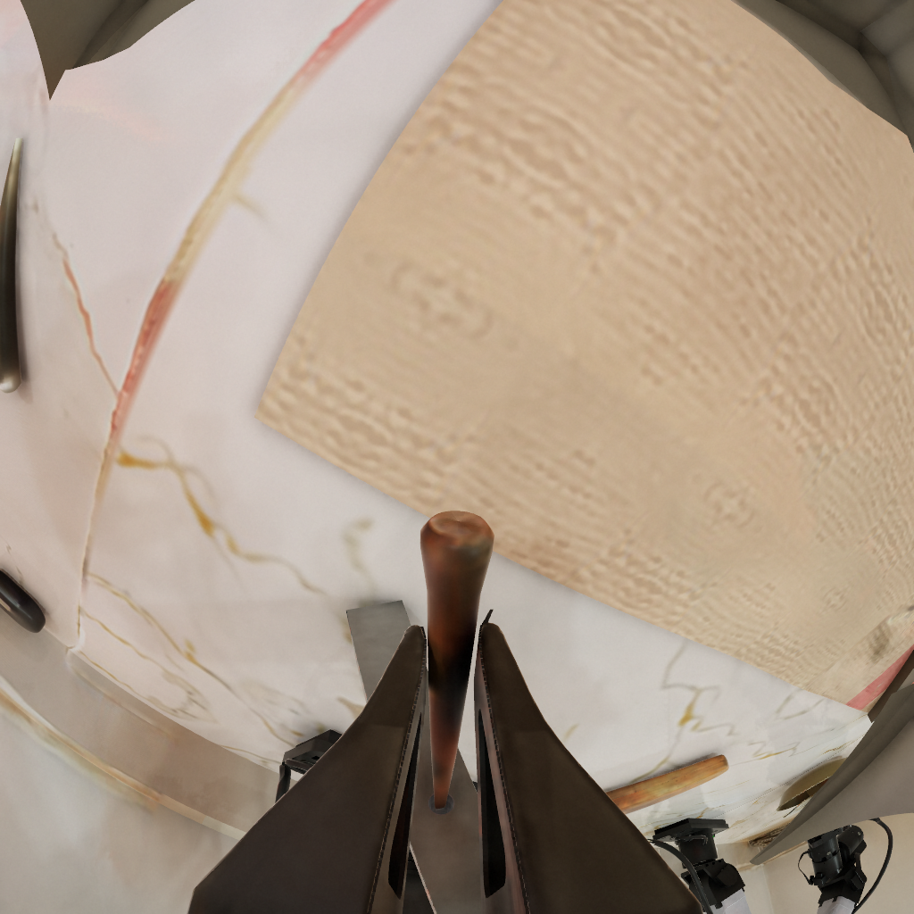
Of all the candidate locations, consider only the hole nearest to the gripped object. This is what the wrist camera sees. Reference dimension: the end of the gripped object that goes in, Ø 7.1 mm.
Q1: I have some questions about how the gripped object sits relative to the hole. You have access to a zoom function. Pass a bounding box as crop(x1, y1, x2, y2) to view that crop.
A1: crop(380, 740, 480, 840)
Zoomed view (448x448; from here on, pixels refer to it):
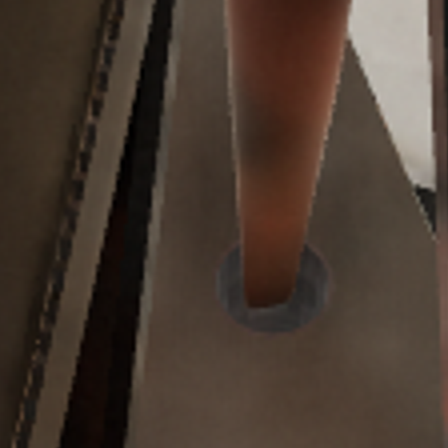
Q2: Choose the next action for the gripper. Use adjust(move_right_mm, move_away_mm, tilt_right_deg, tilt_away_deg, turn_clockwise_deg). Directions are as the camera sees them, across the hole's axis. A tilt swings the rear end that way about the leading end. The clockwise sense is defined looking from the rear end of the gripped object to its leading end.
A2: adjust(0.2, 2.2, 0, -12, 0)
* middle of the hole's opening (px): (272, 284)
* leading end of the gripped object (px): (268, 304)
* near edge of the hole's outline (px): (269, 333)
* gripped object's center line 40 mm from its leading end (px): (290, 25)
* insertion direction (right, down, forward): [-0.04, 0.87, 0.49]
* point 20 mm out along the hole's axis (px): (277, 208)
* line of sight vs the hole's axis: 16 degrees
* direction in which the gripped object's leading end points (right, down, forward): [-0.06, 0.95, 0.30]
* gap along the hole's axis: 1 mm
